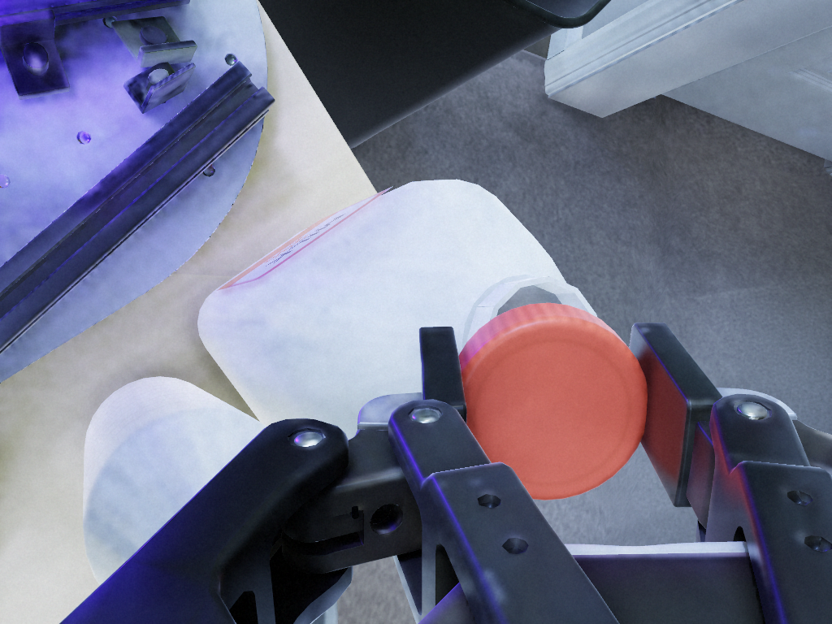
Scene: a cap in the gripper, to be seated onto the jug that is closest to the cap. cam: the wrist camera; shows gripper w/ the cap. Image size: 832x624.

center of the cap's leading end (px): (541, 390)
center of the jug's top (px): (545, 344)
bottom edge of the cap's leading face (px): (527, 473)
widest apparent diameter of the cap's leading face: 186 px
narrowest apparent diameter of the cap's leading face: 170 px
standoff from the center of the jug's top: 21.4 mm
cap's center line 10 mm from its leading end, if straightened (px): (567, 394)
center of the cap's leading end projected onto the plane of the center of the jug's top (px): (492, 383)
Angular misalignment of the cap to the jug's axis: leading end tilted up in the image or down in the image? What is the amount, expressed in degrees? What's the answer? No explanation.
18.7° up
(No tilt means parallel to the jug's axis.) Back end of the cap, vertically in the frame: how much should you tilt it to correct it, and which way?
18.7°, up
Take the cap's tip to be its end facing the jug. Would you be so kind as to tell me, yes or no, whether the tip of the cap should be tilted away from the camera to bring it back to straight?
No
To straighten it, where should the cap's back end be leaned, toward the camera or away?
It should be leaned away from the camera.
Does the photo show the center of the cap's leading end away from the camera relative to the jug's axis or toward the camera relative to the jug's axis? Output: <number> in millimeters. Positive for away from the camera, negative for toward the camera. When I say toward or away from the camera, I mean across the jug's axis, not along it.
-13.7
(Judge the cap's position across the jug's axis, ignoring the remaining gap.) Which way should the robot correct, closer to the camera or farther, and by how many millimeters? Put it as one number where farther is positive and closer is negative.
+13.7 mm
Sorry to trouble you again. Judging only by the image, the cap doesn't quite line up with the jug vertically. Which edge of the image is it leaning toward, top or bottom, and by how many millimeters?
Bottom, 10.5 mm
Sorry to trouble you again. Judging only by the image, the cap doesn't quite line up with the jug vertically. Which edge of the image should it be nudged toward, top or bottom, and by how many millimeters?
Top, 10.5 mm
